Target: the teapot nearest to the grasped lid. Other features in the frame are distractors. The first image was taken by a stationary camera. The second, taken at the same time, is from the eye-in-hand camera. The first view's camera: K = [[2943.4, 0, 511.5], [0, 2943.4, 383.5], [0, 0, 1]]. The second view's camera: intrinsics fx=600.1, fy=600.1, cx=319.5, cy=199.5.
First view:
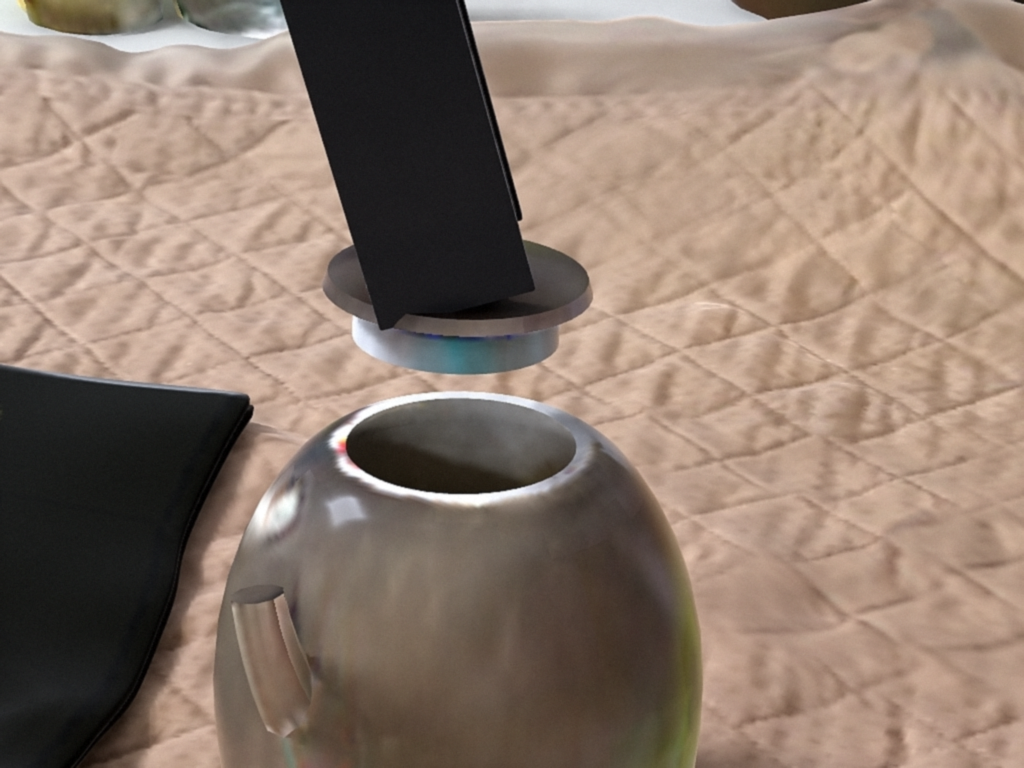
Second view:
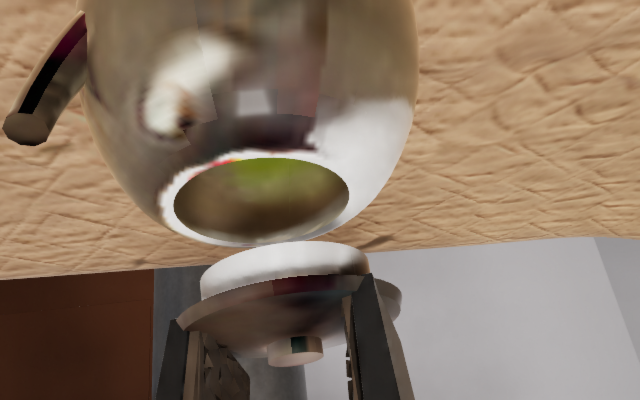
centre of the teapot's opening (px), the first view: (461, 444)
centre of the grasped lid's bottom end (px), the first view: (455, 336)
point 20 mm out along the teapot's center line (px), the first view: (462, 336)
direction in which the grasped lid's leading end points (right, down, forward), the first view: [-0.05, 0.93, 0.37]
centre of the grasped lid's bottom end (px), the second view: (285, 276)
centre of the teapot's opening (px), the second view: (263, 205)
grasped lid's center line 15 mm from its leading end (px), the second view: (294, 347)
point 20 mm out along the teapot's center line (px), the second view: (269, 288)
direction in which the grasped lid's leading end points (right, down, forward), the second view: [-0.15, -0.88, 0.45]
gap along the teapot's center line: 18.4 mm
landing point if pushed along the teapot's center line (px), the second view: (278, 199)
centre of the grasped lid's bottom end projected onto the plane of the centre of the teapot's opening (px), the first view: (454, 434)
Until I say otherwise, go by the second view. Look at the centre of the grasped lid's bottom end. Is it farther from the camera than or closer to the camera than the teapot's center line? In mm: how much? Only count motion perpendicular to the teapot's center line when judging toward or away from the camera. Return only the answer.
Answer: closer, 2.1 mm
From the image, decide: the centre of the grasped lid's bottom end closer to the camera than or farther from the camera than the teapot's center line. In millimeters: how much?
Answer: closer, 2.1 mm
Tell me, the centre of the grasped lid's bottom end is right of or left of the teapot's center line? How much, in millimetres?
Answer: right, 3.6 mm
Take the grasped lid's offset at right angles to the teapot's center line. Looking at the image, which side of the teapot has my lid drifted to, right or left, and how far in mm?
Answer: Right, 3.6 mm
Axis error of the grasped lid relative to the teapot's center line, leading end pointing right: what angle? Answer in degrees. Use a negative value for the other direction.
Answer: -2
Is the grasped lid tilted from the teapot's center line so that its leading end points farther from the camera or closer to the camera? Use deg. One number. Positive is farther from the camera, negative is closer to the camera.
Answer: -1
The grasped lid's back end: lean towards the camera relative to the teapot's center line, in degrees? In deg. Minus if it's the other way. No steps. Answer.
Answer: -1
